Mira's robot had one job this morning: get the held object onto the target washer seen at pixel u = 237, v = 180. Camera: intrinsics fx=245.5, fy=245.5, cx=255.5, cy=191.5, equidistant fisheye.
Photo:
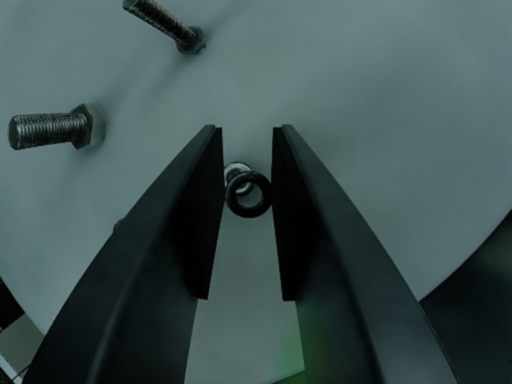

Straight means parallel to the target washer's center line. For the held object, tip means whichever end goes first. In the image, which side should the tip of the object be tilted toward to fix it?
Right
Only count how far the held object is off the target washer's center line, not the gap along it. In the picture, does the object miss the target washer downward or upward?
It misses upward in the picture.
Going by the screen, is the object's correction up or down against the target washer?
The correction is down on the screen.
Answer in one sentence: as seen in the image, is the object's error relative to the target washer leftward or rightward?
Its error is rightward.
